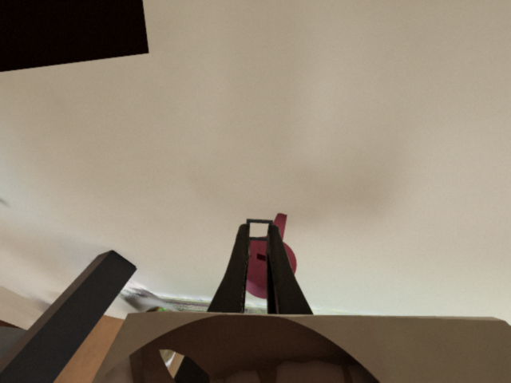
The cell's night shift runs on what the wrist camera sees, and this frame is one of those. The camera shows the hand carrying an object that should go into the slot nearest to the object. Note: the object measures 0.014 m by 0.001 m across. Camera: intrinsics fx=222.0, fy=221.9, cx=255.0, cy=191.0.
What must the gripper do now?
Tilt the object's back end 6° away from the viewer, pivoting on its leading end. Roll it 17° clockwise, as seen from its back end. Move the object 7.9 mm to the right and 11.2 mm away from the viewer. Then guide it straight in.
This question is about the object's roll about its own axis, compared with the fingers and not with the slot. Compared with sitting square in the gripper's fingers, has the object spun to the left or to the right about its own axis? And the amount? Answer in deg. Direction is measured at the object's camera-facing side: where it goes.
1° left
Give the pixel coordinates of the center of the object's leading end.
(257, 239)
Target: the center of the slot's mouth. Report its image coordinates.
(267, 259)
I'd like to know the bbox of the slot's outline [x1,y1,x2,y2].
[255, 253, 280, 265]
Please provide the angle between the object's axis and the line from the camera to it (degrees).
32
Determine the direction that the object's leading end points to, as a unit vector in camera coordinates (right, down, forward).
[-0.05, 0.70, 0.71]
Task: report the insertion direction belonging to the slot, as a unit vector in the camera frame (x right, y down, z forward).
[-0.06, 0.77, 0.64]
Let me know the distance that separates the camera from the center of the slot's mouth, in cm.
16.8 cm
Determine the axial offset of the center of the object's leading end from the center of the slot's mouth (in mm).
35.0
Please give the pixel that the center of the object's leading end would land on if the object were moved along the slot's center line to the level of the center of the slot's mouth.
(254, 271)
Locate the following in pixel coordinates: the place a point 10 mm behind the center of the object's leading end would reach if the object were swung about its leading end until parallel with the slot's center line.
(258, 228)
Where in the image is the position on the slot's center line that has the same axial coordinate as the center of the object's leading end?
(272, 227)
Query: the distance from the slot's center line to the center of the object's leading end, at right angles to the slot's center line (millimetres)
13.7
